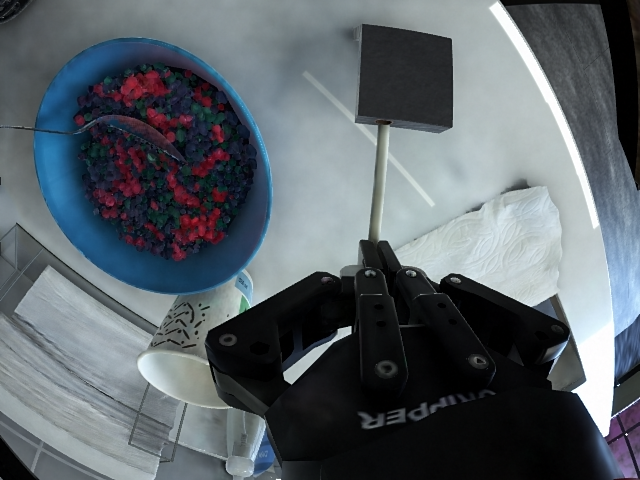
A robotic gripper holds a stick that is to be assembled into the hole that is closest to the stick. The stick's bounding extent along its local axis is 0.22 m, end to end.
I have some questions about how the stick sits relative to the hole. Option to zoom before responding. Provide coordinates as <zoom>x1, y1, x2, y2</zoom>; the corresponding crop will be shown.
<zoom>350, 100, 450, 200</zoom>
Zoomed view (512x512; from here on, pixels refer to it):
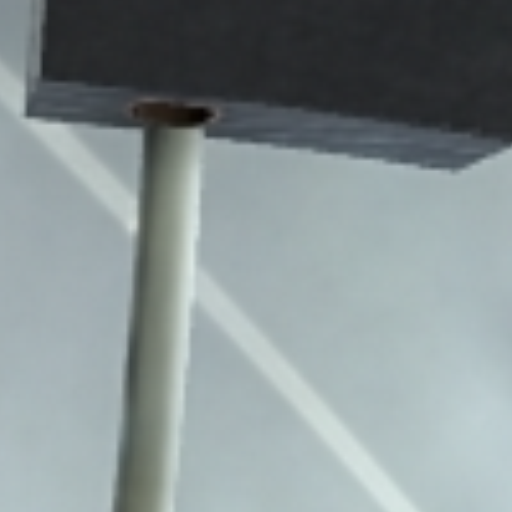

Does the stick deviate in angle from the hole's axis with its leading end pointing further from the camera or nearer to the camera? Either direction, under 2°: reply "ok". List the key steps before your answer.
If it were straight, the stick would be seen about 77° from end-on
It's seen about 91° from end-on
Its back end leans 91 - 77 = 14° further from the camera, so its leading end points nearer to the camera
Answer: nearer

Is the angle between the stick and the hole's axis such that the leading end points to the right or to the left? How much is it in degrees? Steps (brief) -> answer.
Leading end at [174, 122]
30 mm back along its center line: [149, 427]
If it were straight, that would be at [153, 434]
The difference has a component of 4.5 px to the left
At about 10.36 px/mm, that's 4.5 / 10.36 = 0.4 mm
Its back end leans asin(0.4 / 30) = 1° that way, so its leading end points to the right
Answer: 1° right

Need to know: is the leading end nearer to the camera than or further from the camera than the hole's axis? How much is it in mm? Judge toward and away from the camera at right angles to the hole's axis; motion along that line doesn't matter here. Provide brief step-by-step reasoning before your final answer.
Leading end at [174, 122], hole at [172, 112]
Gap along the axis ≈ 0.6 mm
Pushed straight in, it lands at [174, 116]
Its miss has a component of 4.2 px further from the camera
Scale that way ≈ 2.31 px/mm
Offset = 4.2 / 2.31 = 1.8 mm
Answer: 1.8 mm further

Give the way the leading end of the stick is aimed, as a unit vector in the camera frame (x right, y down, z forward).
[0.03, -0.92, -0.40]
